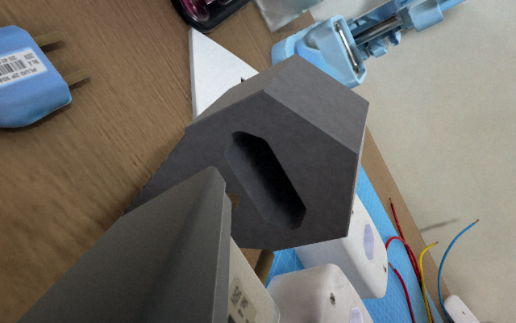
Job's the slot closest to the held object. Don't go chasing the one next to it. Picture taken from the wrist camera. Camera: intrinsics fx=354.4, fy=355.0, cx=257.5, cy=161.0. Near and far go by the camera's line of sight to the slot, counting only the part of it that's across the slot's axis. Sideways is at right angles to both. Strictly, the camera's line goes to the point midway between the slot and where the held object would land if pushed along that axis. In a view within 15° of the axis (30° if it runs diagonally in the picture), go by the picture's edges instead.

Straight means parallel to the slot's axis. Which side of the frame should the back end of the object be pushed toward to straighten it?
Left
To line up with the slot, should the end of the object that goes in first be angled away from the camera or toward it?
toward
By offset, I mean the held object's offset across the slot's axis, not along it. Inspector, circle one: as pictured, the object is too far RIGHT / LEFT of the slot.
Right
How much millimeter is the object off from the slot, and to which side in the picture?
2.2 mm to the right
